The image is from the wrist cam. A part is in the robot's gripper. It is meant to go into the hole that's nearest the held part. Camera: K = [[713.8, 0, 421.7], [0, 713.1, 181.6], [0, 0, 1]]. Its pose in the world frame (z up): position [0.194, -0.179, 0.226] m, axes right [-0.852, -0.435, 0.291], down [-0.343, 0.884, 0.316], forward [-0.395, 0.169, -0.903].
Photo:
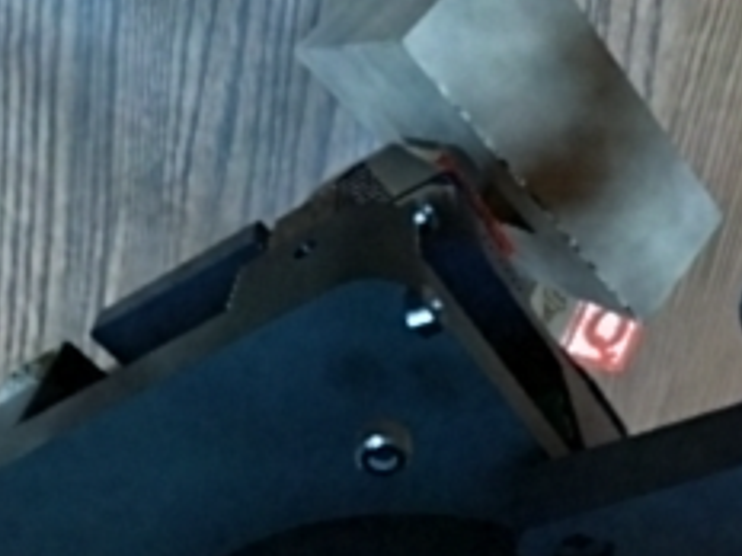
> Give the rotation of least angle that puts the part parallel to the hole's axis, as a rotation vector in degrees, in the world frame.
[2, -3, 7]

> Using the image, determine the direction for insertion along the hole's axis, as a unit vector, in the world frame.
[-0.37, -0.89, -0.25]

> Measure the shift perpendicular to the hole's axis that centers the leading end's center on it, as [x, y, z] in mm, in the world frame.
[-1.5, 1.5, -3.2]

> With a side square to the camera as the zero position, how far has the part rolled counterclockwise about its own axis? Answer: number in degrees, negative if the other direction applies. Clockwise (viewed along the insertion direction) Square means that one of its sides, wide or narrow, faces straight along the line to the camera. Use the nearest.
-21

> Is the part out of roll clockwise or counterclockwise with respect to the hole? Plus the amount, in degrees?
6° counterclockwise

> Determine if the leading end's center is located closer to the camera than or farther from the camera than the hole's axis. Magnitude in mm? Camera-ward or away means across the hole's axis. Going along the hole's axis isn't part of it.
Can't tell exactly from this view: somewhere between 13 mm closer and 0 mm. A closer look or another angle would help.

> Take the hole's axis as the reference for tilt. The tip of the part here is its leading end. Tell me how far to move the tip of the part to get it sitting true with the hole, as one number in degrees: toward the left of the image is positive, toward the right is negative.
7°

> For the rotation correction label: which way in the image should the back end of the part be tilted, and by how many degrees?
Right, 7°
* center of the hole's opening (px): (465, 183)
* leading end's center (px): (455, 194)
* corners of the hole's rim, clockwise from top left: (397, 134), (460, 145), (538, 235), (469, 212)
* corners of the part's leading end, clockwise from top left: (396, 143), (445, 149), (520, 251), (463, 230)
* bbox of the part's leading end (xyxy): [396, 143, 520, 251]
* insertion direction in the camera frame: [0.63, -0.74, 0.23]
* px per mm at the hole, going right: 4.1
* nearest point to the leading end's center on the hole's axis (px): (453, 197)
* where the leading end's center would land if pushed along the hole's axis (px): (467, 179)
